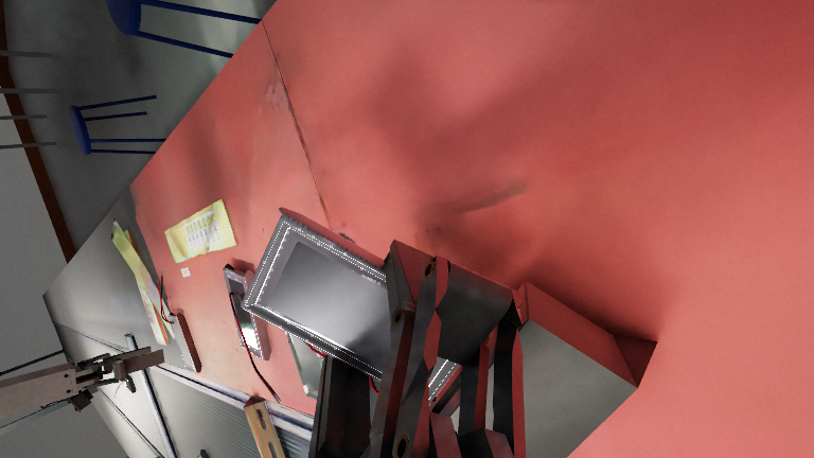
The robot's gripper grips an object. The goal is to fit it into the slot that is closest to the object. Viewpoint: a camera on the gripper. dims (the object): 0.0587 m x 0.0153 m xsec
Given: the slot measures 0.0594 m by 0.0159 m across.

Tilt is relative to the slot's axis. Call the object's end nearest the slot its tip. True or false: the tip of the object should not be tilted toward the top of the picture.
True
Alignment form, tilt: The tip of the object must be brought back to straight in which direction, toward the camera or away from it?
The tip must be brought back 7.9° toward the camera.
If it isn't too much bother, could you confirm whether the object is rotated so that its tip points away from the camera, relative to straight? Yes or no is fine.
Yes
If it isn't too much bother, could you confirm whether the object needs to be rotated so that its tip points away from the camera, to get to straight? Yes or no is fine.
No
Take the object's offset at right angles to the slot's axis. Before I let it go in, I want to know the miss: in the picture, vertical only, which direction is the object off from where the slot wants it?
Up
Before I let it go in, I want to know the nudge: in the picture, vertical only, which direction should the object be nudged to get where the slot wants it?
Down
